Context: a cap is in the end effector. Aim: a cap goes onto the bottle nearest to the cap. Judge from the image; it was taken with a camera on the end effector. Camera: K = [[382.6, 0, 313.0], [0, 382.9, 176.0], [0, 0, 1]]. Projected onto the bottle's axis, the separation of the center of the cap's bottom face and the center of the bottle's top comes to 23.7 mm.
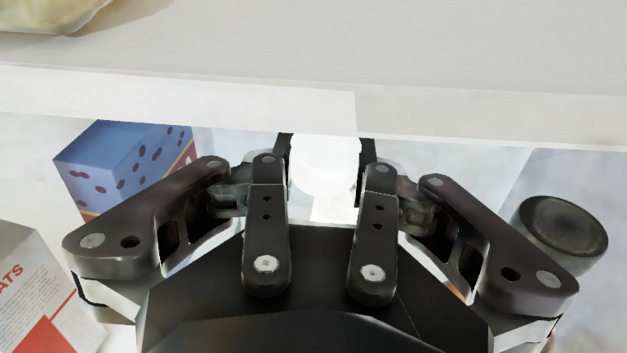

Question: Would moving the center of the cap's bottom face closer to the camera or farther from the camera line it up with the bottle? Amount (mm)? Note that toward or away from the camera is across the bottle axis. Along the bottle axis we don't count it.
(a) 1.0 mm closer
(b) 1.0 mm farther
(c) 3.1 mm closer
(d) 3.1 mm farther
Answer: d
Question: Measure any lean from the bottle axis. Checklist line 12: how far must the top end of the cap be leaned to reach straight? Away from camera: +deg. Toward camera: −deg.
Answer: 7°
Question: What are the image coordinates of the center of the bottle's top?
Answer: [337, 204]
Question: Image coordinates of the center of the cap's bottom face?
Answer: [323, 170]
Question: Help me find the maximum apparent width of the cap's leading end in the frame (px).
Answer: 68 px
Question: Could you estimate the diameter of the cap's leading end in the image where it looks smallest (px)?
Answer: 51 px
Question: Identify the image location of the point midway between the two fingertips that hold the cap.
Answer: [325, 142]
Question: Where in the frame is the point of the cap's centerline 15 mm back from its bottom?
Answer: [325, 146]
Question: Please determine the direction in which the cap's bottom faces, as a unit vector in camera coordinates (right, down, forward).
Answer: [-0.05, 0.65, 0.76]
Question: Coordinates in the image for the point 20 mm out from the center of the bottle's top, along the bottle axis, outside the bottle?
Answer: [341, 174]
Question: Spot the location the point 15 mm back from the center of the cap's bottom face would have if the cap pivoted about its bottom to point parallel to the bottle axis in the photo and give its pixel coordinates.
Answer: [326, 144]
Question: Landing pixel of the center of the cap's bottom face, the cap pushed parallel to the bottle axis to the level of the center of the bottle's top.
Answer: [319, 207]
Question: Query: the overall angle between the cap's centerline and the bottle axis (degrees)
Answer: 7 deg
